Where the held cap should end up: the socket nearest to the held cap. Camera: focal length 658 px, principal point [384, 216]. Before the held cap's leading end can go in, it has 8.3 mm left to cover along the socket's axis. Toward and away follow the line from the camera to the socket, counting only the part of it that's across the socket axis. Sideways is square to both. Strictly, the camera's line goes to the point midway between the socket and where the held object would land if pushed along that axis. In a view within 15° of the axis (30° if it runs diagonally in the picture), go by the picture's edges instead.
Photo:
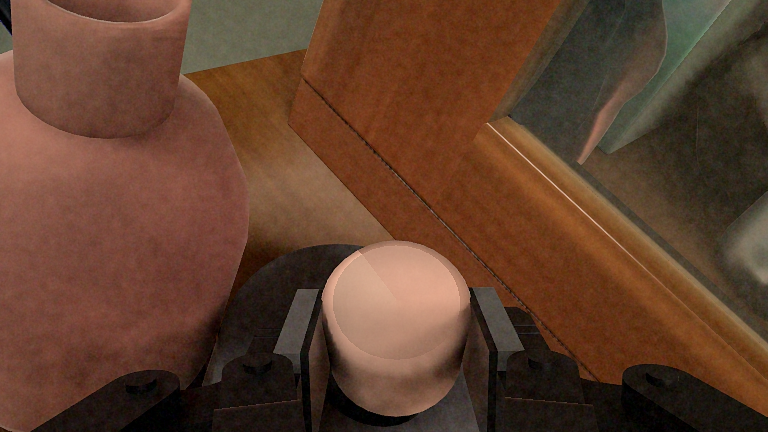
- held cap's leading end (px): [395, 350]
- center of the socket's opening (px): [373, 363]
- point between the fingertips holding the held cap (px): [396, 337]
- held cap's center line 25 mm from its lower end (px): [396, 305]
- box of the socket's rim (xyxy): [309, 307, 433, 426]
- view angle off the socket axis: 36°
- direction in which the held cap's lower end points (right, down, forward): [0.01, 0.57, 0.82]
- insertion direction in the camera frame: [-0.34, 0.65, 0.68]
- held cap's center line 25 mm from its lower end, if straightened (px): [434, 293]
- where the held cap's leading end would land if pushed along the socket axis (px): [384, 366]
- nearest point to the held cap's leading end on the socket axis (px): [384, 346]

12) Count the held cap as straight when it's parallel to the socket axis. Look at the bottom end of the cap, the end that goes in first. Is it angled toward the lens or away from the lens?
away

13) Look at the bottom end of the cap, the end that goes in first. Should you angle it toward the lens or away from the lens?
toward

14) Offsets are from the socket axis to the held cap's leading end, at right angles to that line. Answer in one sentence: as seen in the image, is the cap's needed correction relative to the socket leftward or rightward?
Its needed correction is leftward.

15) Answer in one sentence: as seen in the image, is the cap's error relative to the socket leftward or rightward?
Its error is rightward.

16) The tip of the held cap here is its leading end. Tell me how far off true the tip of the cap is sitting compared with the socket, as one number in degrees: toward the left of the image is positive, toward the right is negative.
-13°

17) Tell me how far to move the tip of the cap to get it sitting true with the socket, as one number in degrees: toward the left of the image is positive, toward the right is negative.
13°
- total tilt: 22°
